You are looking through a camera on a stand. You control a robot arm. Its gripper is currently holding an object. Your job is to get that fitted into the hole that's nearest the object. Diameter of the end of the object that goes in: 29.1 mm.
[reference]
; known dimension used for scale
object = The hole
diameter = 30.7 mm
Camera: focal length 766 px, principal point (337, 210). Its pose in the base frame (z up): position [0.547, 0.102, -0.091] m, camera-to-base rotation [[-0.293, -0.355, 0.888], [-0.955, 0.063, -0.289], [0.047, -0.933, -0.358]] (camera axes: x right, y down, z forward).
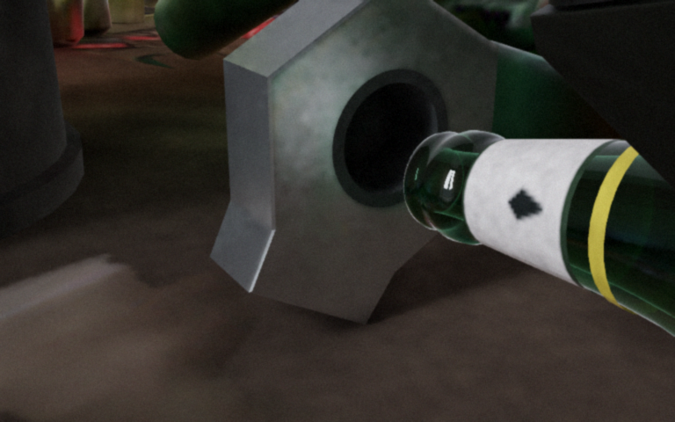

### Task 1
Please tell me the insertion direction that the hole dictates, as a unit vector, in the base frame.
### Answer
[0.96, 0.27, 0.00]
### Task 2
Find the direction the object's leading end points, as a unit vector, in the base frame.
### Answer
[0.94, 0.32, -0.14]
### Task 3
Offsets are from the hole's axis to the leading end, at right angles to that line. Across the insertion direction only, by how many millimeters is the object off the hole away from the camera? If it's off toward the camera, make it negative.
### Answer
+14.8 mm
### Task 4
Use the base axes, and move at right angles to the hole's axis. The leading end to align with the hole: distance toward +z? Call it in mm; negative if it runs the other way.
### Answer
10.7
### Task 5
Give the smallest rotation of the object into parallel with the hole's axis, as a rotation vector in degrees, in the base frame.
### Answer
[2, -8, -3]
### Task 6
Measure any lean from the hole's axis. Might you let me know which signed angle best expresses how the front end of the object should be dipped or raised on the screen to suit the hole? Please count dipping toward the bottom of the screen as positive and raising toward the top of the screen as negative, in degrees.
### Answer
-9°
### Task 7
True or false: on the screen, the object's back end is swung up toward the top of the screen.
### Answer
True
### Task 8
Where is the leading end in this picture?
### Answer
(437, 179)
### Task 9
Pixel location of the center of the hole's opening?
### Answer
(392, 140)
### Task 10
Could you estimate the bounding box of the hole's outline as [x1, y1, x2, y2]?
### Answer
[344, 82, 437, 194]
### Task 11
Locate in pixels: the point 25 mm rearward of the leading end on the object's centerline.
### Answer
(506, 194)
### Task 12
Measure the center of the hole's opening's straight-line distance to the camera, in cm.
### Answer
20.5 cm
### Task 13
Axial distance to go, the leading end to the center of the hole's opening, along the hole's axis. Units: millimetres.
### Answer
6.5 mm
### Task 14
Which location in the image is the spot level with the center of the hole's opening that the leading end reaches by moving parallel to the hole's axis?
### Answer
(422, 172)
